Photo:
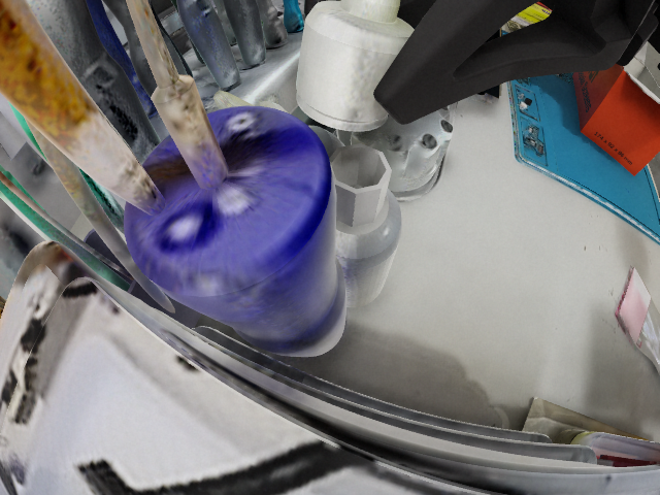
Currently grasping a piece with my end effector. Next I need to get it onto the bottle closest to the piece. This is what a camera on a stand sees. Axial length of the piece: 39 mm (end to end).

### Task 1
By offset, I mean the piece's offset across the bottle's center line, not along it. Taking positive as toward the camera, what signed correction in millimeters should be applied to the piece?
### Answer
+4 mm

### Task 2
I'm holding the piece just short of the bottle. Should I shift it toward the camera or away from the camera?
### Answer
I should shift it toward the camera.

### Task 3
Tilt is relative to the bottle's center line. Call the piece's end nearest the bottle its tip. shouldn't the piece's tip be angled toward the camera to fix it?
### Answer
no

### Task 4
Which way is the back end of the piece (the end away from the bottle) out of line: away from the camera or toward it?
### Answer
Away from the camera

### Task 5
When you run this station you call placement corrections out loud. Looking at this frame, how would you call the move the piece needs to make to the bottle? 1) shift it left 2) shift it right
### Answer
2

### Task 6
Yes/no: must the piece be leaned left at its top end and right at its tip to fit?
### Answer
yes

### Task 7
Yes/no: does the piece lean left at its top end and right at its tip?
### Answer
no
